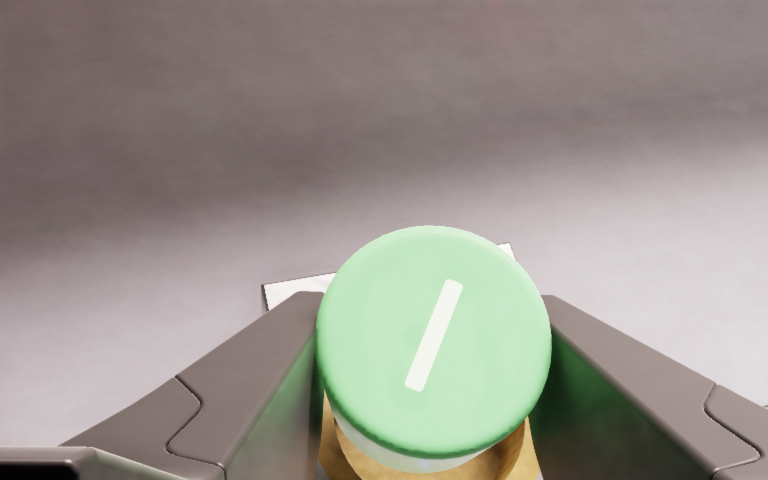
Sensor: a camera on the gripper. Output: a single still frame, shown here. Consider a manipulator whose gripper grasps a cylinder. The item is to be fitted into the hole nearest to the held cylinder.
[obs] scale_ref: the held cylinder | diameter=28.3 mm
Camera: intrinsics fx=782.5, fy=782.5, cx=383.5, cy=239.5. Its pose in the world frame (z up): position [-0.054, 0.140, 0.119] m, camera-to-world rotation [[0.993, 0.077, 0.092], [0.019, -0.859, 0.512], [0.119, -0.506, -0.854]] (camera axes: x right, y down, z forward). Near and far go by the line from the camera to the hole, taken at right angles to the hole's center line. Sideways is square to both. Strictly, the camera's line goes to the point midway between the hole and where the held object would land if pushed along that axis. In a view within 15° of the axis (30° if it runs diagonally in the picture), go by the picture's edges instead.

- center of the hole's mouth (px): [430, 411]
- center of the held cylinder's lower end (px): [419, 376]
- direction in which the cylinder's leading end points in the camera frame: [-0.02, 0.34, 0.94]
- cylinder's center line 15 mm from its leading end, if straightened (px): [436, 337]
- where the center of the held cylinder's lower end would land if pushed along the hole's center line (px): [405, 409]

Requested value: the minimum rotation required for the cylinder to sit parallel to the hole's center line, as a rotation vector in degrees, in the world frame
[-11, 5, 0]

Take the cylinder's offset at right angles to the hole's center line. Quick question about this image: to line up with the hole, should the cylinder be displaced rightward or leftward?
It should be displaced rightward.

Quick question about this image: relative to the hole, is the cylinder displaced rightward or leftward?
It's displaced leftward.

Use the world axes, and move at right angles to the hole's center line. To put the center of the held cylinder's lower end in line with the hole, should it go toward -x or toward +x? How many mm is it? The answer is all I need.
4.3 mm +x

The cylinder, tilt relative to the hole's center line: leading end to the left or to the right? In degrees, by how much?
0 degrees

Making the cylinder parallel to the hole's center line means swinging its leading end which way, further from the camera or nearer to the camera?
nearer

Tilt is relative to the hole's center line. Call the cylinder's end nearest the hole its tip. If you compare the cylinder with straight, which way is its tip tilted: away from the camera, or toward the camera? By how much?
Away from the camera, 12 degrees
